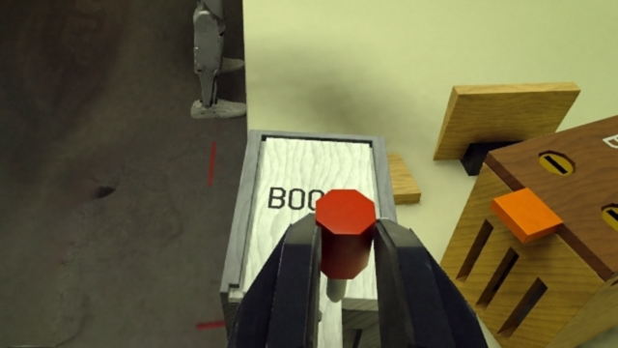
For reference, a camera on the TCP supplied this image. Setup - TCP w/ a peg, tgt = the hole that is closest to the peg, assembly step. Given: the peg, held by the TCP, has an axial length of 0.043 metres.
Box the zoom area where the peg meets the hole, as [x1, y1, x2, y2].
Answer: [250, 188, 410, 348]
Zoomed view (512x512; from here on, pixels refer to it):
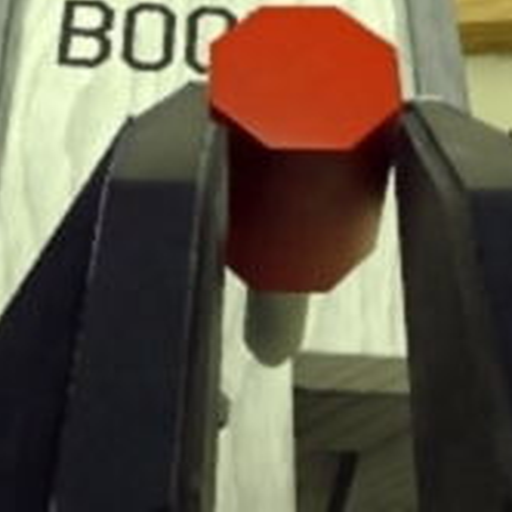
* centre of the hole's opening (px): (201, 404)
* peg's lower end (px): (270, 355)
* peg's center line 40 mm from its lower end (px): (302, 97)
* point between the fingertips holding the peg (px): (293, 145)
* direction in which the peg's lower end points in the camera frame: [-0.02, 0.71, 0.70]
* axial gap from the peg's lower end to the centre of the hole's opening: 30.0 mm
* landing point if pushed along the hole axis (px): (246, 492)
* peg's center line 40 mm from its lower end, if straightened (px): (316, 94)
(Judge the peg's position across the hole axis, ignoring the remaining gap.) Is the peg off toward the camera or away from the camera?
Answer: toward the camera
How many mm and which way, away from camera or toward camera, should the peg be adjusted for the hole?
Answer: 9.9 mm away from the camera.
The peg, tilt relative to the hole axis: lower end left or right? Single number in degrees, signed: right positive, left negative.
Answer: +2
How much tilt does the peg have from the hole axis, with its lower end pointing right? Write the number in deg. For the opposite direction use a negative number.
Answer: +2
